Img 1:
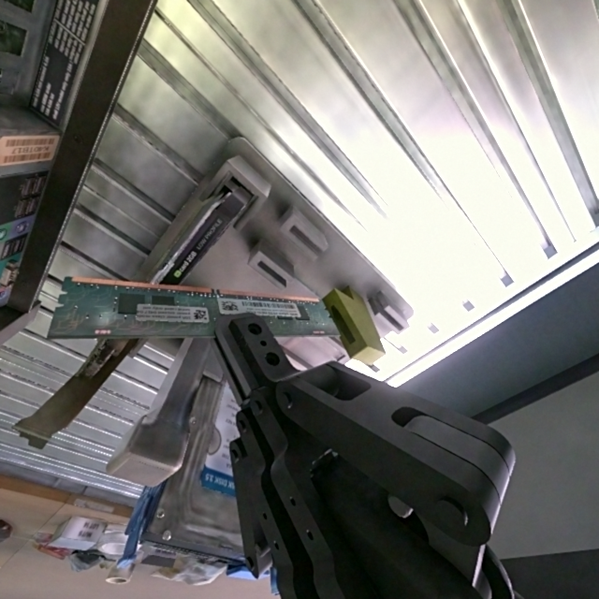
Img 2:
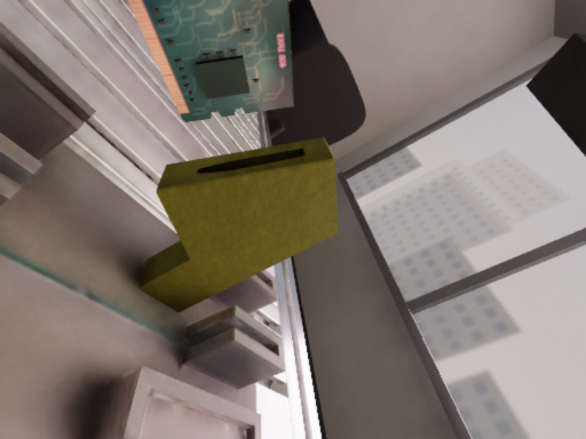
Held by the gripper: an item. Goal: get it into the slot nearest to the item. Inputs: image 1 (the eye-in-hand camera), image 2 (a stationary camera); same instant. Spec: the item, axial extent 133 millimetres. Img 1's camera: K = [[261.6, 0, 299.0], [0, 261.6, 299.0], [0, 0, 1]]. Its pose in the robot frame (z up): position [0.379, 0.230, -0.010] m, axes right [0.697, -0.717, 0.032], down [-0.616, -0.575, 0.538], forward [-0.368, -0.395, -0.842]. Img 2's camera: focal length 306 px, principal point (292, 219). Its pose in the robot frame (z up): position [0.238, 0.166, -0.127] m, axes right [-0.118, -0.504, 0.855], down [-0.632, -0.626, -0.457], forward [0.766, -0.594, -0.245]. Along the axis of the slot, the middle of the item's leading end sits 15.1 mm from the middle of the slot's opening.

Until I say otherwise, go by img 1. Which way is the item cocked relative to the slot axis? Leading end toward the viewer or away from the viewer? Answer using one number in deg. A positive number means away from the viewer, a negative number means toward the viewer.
-9
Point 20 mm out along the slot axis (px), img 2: (235, 95)
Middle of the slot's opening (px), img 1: (341, 323)
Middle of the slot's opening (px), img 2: (251, 161)
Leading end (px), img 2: (239, 113)
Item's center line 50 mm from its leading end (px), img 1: (260, 313)
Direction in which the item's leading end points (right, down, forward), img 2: [0.05, 0.51, 0.86]
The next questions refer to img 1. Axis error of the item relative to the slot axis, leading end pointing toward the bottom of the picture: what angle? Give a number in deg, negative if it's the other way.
-17
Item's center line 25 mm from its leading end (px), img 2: (214, 15)
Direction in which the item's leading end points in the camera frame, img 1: [0.83, 0.07, 0.55]
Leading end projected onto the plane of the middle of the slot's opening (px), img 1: (342, 322)
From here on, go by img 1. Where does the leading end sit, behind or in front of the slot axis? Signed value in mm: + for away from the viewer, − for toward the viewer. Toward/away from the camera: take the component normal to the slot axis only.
0
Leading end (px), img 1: (330, 316)
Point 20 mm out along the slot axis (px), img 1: (324, 315)
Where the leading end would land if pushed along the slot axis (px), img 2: (250, 160)
